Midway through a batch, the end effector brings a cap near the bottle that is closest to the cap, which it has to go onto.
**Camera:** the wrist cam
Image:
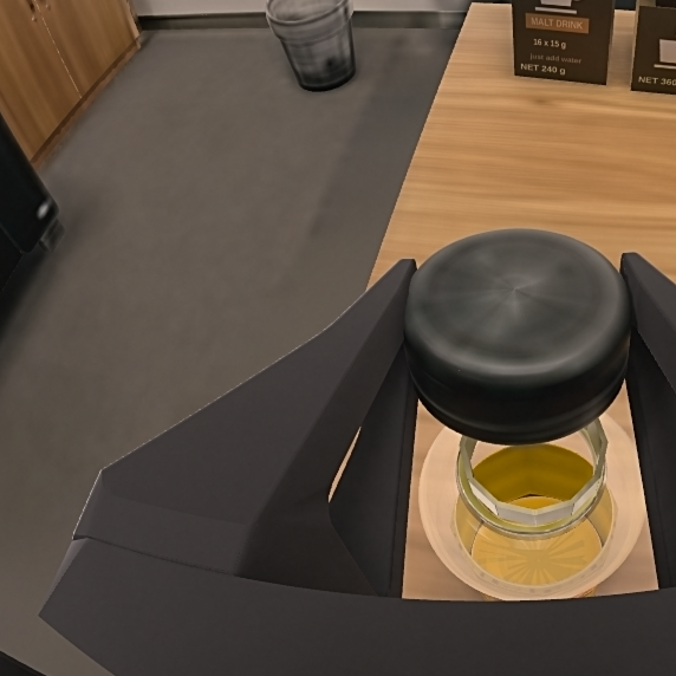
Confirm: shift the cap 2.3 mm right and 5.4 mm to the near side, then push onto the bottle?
Not yet. Swing the cap's rear end 14° to the near side, pivoting on its bottom. Then make that move, and guide it straight on.
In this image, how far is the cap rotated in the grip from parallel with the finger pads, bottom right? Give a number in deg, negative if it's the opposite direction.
1
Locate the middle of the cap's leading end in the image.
[517, 357]
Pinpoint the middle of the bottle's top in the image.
[533, 445]
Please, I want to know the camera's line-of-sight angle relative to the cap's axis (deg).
41°
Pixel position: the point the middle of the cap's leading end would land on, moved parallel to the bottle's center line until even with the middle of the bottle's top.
[522, 425]
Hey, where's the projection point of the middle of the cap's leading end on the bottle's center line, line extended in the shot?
[531, 382]
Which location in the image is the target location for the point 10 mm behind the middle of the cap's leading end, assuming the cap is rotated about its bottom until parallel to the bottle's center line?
[516, 332]
